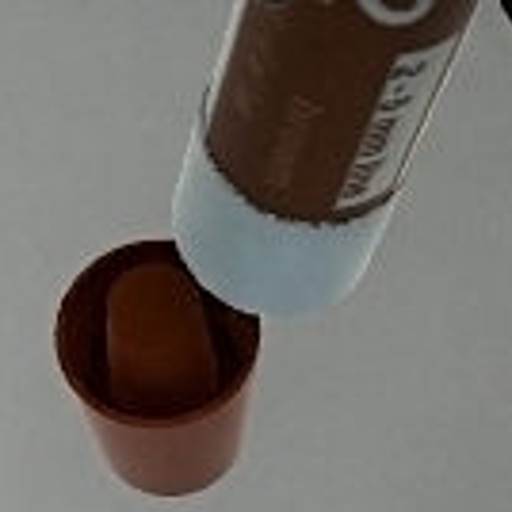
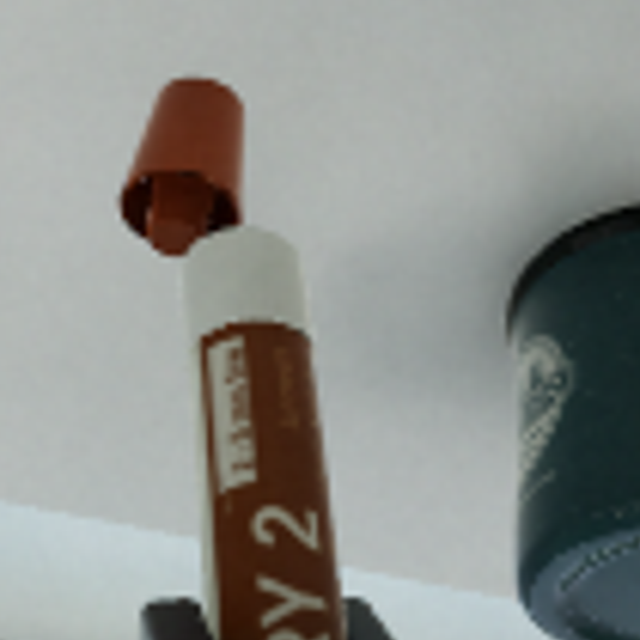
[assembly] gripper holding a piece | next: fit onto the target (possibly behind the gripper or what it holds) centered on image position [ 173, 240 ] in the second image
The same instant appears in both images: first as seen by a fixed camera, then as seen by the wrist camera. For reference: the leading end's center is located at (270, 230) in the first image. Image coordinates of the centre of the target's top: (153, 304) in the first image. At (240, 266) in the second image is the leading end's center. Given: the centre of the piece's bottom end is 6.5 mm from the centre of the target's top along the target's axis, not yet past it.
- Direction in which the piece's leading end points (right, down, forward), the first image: [-0.16, 0.34, 0.93]
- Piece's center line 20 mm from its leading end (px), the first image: (317, 108)
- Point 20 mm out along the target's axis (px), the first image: (138, 196)

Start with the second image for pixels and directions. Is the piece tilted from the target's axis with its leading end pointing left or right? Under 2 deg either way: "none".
Left

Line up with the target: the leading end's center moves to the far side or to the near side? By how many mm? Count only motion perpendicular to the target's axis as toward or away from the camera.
4.6 mm to the far side

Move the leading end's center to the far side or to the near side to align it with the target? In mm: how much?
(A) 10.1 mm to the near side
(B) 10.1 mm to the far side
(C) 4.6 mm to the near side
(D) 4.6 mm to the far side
D

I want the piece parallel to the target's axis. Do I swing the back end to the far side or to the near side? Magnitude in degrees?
3 deg to the far side
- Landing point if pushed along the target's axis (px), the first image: (271, 264)
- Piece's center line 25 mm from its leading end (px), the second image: (256, 409)
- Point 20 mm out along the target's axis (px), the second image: (152, 347)
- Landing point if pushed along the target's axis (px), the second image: (246, 232)
